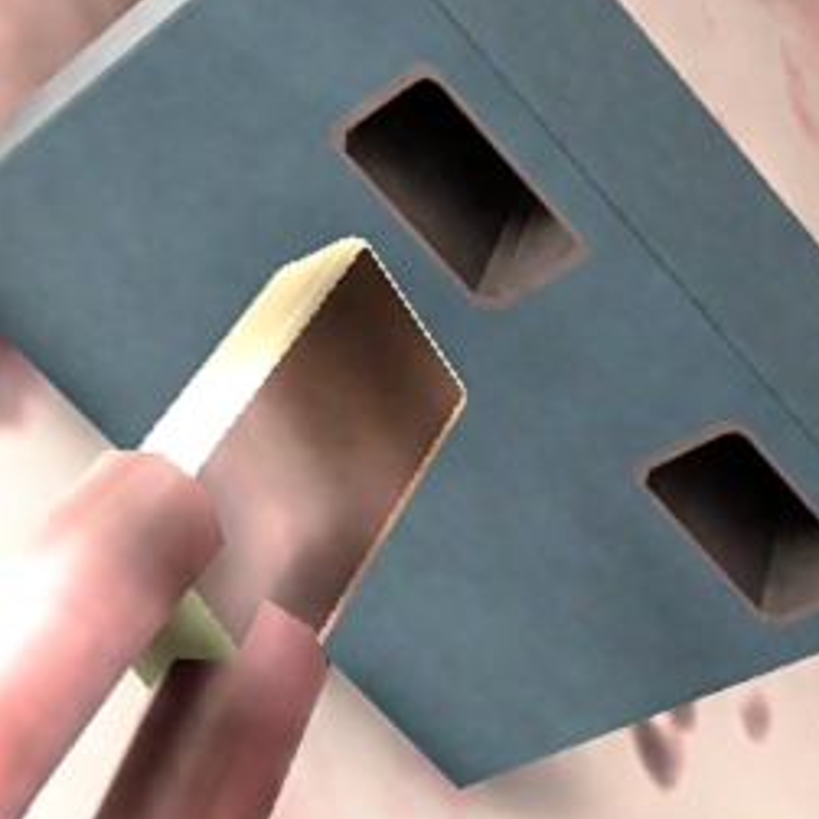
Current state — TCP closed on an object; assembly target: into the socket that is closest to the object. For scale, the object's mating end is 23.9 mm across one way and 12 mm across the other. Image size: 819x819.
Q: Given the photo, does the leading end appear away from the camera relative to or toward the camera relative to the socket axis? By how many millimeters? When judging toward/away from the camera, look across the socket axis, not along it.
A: 0 mm
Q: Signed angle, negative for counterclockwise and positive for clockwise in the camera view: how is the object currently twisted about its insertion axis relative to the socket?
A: 6.8°
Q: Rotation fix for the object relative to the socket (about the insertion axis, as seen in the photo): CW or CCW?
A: CCW
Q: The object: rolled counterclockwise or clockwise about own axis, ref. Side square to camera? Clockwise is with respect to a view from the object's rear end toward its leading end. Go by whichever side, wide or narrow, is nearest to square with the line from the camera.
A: Clockwise
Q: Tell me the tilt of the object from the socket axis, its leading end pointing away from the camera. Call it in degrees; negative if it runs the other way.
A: -1.9
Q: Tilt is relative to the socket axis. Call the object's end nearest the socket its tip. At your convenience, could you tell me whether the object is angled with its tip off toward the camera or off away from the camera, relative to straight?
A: Toward
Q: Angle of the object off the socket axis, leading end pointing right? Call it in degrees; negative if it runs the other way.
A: +1.4
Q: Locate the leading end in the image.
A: (373, 321)
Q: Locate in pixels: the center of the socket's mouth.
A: (457, 192)
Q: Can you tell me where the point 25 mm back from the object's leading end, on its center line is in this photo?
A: (291, 471)
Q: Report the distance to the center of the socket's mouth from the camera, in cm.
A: 22.8 cm
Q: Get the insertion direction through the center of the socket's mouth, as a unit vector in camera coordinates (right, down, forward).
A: [0.34, -0.63, 0.70]
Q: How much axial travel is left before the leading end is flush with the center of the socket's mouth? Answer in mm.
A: 28 mm
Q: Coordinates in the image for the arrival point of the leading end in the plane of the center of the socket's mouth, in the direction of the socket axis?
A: (441, 184)
